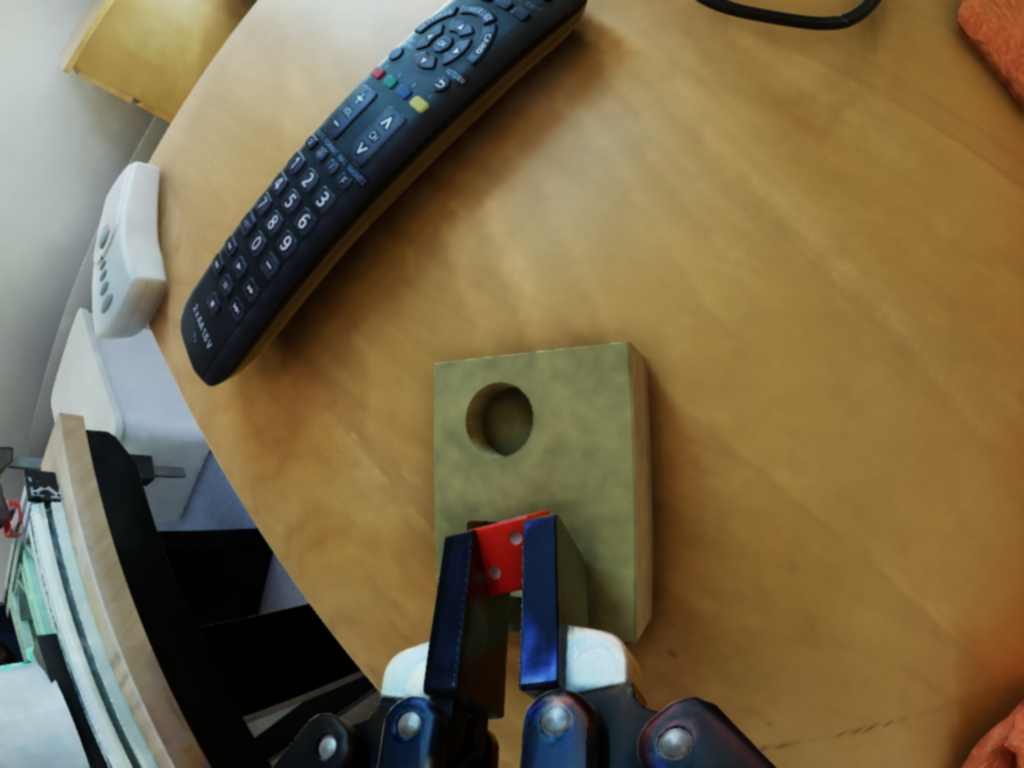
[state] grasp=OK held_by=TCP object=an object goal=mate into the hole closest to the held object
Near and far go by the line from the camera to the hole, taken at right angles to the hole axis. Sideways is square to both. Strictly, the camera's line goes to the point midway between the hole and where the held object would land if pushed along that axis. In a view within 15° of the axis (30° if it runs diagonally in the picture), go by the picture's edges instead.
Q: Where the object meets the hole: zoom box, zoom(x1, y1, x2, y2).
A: zoom(430, 380, 680, 630)
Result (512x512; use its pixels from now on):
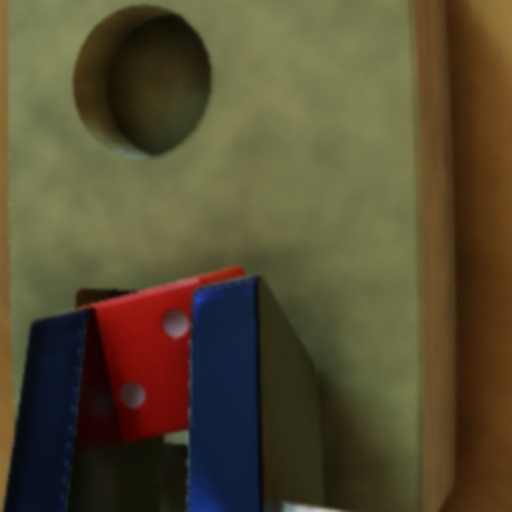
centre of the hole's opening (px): [144, 366]
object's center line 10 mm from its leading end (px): [172, 355]

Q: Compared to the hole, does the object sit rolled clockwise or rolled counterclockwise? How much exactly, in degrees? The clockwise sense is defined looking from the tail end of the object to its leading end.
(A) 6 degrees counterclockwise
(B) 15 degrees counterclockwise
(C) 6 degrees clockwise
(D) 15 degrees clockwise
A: B

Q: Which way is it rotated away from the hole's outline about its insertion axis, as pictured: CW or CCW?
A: CCW

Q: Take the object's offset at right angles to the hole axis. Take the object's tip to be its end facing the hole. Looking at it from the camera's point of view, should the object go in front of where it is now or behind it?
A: behind

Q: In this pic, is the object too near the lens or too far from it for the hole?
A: Too near
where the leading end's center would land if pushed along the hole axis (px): [207, 340]

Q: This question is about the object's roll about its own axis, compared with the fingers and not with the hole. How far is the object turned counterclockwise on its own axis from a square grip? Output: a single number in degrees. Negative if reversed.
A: 3
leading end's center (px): [200, 342]
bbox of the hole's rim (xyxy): [75, 288, 218, 447]
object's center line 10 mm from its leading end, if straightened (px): [165, 356]
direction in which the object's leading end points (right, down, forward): [0.34, 0.15, 0.93]

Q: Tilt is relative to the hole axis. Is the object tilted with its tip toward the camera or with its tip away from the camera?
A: It's tilted 4° with its tip away from the camera.

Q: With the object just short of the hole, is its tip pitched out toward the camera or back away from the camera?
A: Back away from the camera
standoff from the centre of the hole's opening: 2.1 mm
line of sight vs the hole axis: 28 degrees
